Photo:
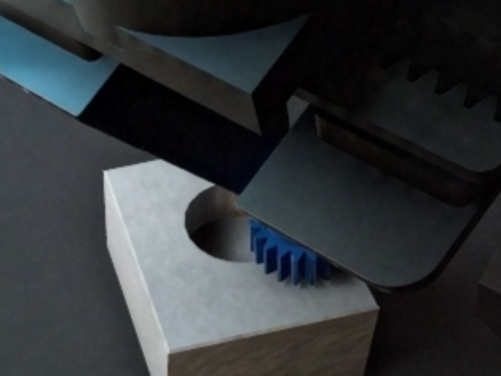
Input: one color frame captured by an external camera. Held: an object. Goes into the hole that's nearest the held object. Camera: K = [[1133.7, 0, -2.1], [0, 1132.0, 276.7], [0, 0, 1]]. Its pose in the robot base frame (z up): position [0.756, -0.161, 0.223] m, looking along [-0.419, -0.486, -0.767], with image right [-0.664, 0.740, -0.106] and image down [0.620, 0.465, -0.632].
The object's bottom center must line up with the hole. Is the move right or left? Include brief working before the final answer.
Bottom at (302, 241), hole at (239, 220)
Gap along the axis ≈ 3.6 mm
Pushed straight in, it lands at (300, 252)
Its miss has a component of 64.3 px right
Scale that way ≈ 4.58 px/mm
Offset = 64.3 / 4.58 = 14.0 mm
Answer: Left
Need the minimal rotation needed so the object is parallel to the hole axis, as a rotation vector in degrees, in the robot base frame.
[0, -10, 0]
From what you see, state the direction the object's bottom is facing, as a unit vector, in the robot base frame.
[-0.18, -0.01, -0.98]
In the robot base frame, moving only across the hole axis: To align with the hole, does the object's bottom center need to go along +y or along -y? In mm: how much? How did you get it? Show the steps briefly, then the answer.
Move right ≈ -14.0 mm, along [-0.48, 0.88, 0.00]
Move to the far side ≈ 7.6 mm, along [-0.88, -0.48, 0.00]
y: -14.0 × 0.88 + 7.6 × -0.48 = -16.0 mm
Answer: 16.0 mm -y
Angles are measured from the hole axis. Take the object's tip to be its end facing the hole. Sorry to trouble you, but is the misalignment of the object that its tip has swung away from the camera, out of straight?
Yes
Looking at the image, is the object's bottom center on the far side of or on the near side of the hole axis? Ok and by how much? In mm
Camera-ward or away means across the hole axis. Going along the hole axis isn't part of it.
7.6 mm to the near side
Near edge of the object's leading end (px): (298, 286)
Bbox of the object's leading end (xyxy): [250, 199, 355, 285]
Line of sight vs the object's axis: 32 degrees
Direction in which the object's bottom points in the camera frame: [0.22, 0.51, 0.83]
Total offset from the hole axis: 16.0 mm
